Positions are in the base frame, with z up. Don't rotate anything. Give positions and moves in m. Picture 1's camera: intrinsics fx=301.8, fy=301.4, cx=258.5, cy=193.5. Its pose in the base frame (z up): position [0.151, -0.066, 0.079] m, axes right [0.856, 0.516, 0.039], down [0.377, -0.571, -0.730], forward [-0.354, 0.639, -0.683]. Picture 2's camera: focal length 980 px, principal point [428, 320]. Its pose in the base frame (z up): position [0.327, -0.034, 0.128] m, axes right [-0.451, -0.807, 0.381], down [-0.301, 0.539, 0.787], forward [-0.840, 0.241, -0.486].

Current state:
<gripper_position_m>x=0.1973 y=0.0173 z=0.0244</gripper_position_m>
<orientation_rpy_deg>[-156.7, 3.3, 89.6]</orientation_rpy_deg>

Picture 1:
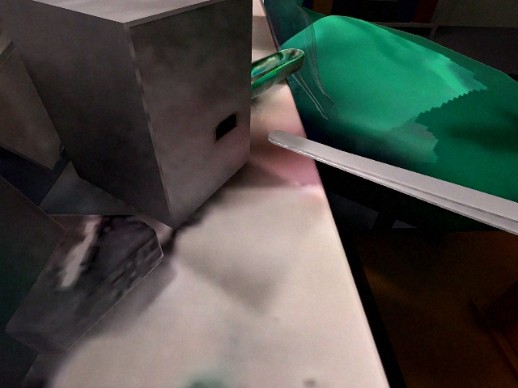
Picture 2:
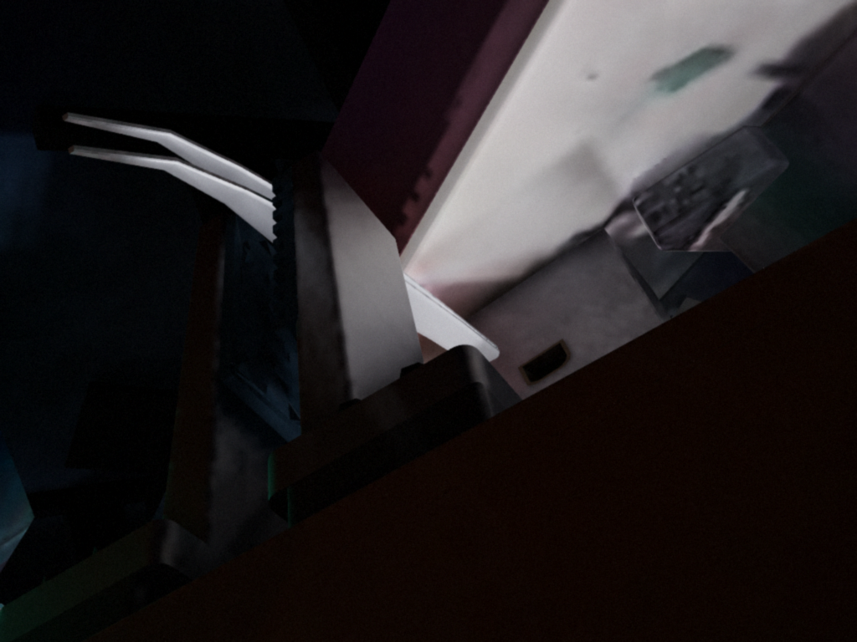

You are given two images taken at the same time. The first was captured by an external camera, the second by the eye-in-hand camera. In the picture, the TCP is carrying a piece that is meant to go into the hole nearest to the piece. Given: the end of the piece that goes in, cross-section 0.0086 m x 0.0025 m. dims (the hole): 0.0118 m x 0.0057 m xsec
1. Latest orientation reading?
[-156.7, 3.3, 89.6]
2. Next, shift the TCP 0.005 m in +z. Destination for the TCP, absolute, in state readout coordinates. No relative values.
x=0.1973 y=0.0173 z=0.0294
